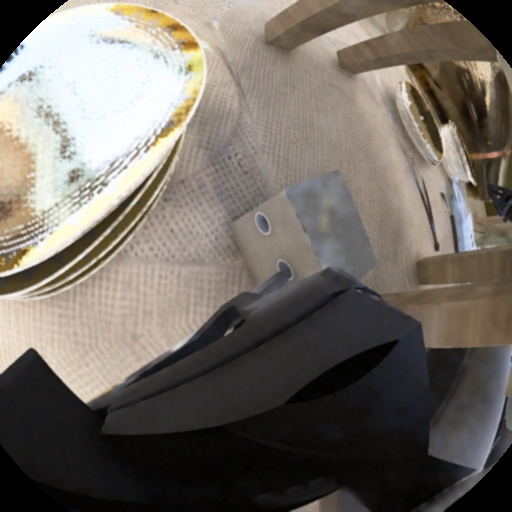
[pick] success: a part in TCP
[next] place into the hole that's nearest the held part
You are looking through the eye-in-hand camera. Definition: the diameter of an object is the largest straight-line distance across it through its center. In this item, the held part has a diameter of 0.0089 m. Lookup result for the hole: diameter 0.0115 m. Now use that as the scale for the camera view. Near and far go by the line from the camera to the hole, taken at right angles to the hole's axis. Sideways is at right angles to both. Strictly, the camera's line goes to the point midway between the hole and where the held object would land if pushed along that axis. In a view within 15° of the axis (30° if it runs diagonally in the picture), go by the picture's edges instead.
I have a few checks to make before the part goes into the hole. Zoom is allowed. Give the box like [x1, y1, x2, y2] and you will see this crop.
[220, 210, 320, 310]
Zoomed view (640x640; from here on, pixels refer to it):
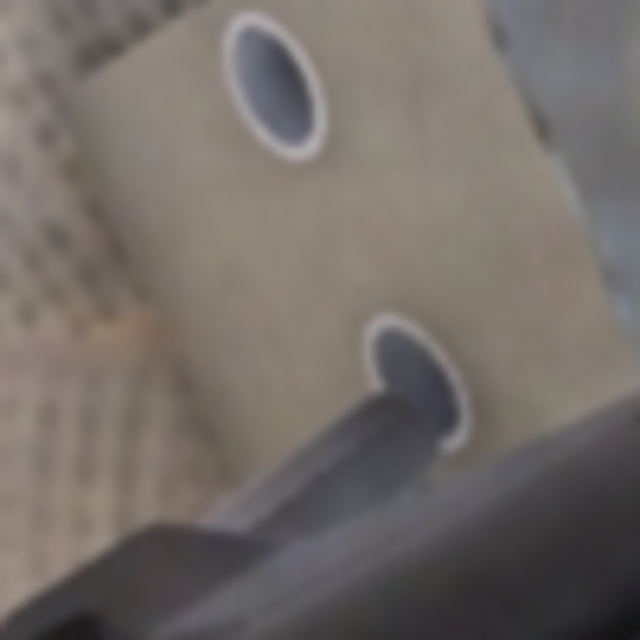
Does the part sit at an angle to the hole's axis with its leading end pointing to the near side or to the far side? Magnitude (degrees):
far side, 9°
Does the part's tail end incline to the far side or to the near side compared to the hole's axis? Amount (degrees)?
near side, 9°
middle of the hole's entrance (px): (415, 383)
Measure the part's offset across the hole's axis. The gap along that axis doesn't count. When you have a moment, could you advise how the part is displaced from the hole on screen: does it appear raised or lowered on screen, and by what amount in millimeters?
Lowered, 3 mm
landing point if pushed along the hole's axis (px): (435, 409)
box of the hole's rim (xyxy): [372, 326, 460, 439]
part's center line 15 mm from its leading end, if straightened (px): (279, 513)
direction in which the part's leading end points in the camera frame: [0.70, -0.44, 0.56]
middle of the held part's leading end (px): (410, 426)
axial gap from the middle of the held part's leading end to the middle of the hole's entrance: 3 mm
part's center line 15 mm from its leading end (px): (296, 515)
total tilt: 10°
